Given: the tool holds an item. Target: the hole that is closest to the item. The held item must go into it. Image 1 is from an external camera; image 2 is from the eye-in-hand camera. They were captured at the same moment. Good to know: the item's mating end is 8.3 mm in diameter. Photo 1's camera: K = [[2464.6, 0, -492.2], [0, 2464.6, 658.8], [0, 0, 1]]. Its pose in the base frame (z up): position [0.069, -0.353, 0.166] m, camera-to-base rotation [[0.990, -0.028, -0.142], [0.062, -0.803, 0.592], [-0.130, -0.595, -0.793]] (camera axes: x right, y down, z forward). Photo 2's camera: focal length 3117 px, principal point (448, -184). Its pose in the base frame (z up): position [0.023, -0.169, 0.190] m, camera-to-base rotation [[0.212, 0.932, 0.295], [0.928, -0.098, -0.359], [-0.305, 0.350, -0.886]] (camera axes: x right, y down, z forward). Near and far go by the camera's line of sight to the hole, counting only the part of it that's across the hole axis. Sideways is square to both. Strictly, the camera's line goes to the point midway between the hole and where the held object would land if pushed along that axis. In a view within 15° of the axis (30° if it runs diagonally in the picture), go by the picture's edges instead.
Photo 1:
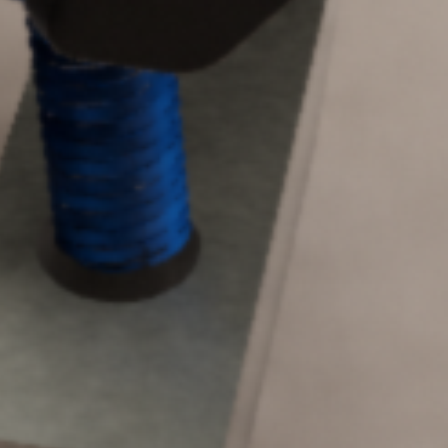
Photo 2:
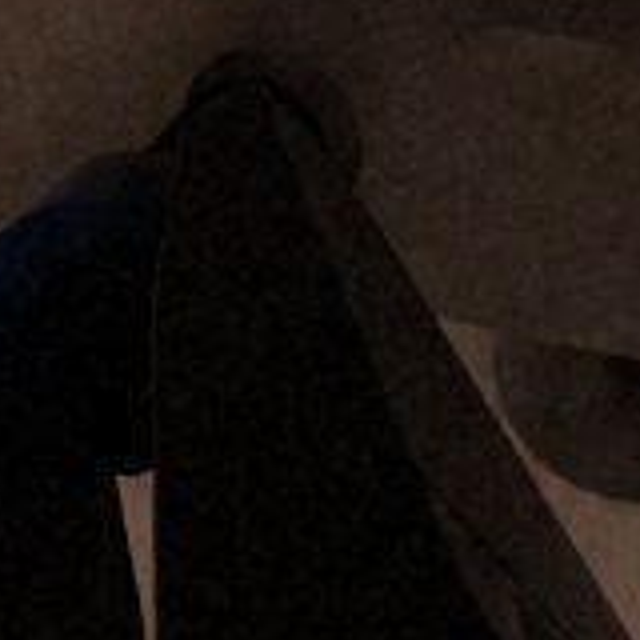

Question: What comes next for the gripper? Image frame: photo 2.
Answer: Tilt the item's tail end 12° further from the camera, pivoting on its leading end. Then slide it straight in.
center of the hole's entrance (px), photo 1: (117, 244)
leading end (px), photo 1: (123, 235)
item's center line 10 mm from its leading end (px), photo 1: (107, 99)
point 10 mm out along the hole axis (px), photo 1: (128, 123)
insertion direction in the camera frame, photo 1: [0.13, 0.60, 0.79]
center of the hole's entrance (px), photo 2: (271, 134)
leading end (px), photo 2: (252, 150)
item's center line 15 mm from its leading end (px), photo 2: (173, 243)
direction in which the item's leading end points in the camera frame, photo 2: [0.19, -0.19, 0.96]
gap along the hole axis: 1 mm
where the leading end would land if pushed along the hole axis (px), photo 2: (261, 138)
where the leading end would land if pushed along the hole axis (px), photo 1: (121, 251)
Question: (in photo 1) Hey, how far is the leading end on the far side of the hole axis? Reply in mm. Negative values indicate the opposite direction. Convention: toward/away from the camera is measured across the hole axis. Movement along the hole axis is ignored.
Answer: -1
